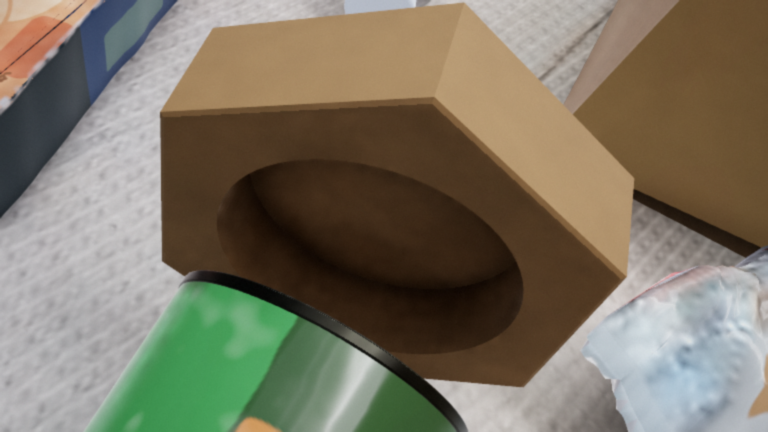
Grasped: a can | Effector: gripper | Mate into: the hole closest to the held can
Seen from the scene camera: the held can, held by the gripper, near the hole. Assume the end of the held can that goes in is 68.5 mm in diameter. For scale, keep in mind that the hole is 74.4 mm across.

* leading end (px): [322, 363]
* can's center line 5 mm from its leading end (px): [310, 384]
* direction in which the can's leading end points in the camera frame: [0.46, -0.78, 0.42]
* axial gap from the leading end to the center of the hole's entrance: 27.5 mm
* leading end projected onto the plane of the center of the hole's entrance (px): [357, 261]
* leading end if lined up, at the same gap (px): [331, 372]
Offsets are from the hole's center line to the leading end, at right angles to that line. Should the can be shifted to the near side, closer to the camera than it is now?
No
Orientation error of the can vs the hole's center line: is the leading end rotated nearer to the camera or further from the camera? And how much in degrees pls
12 deg nearer
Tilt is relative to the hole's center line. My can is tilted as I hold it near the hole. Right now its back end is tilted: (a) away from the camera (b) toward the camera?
a
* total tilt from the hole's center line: 16 deg
